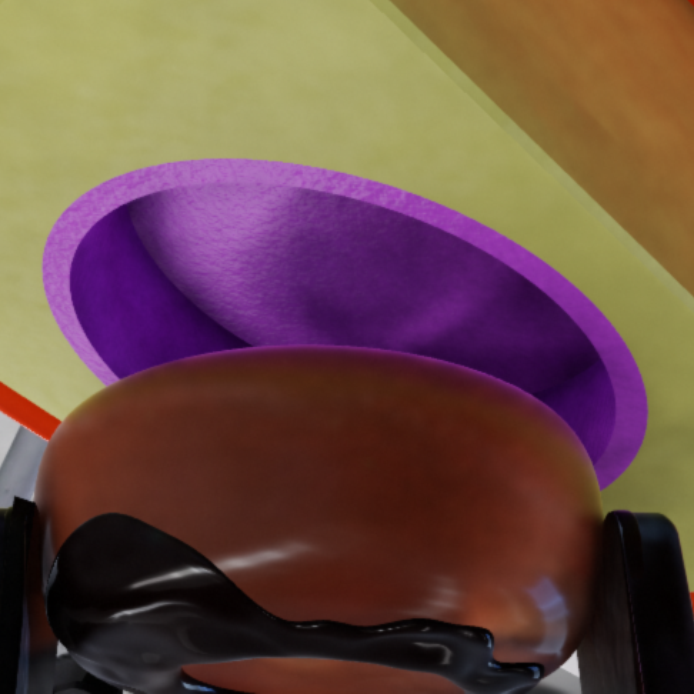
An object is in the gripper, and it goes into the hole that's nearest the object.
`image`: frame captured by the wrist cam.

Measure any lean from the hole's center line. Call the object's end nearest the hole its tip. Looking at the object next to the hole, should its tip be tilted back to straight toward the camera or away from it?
Its tip should be tilted back away from the camera.
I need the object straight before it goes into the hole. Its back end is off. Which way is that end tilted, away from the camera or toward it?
Away from the camera.
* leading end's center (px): (320, 437)
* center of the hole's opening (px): (333, 372)
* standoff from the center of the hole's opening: 7 mm
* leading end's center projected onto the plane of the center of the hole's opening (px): (336, 384)
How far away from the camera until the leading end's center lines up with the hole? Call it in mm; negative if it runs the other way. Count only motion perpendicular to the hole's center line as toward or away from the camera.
-3
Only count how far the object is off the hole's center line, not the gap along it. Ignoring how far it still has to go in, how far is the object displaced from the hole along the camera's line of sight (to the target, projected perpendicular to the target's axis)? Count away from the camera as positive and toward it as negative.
+3 mm
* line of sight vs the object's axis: 69°
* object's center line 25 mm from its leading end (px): (315, 664)
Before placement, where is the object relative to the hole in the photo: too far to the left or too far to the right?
It's too far to the right.
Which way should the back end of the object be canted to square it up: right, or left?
It should be canted left.
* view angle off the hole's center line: 60°
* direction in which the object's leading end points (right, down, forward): [0.02, -0.87, 0.50]
